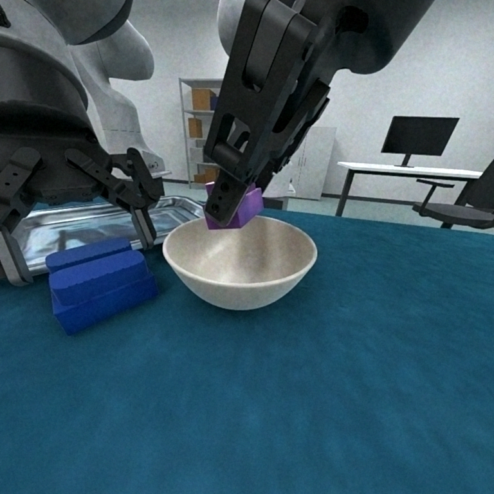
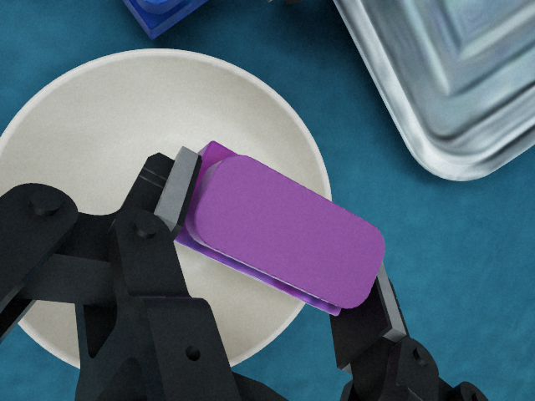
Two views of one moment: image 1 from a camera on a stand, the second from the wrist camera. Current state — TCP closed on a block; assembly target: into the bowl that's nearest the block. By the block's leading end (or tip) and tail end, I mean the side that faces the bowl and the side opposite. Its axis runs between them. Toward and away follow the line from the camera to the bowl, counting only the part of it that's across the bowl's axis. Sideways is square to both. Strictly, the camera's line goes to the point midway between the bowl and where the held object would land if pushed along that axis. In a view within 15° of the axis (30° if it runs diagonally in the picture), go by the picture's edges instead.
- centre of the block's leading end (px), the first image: (239, 218)
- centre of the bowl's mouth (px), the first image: (241, 237)
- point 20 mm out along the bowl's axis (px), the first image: (242, 214)
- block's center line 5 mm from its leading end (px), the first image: (238, 213)
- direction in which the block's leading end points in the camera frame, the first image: [0.17, 0.91, 0.39]
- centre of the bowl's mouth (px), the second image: (172, 228)
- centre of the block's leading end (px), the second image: (256, 231)
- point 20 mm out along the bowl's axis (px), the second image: (174, 243)
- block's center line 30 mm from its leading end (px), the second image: (291, 234)
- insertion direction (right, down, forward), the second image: [-0.24, -0.17, 0.96]
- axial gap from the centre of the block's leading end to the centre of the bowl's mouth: 6.0 mm
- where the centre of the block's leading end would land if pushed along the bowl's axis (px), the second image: (252, 227)
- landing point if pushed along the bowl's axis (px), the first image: (239, 224)
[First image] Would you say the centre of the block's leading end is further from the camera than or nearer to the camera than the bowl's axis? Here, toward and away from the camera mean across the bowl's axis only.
further
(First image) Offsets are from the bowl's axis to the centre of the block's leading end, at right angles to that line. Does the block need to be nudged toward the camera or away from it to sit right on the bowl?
Toward it
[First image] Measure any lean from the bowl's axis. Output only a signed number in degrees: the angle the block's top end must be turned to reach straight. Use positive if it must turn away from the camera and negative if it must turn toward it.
-6
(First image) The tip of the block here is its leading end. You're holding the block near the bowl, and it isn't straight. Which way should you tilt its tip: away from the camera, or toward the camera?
away
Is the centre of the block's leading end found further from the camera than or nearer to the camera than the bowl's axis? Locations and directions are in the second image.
further
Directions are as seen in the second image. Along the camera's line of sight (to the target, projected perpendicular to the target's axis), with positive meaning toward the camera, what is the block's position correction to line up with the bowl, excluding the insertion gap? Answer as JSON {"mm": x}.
{"mm": 13.1}
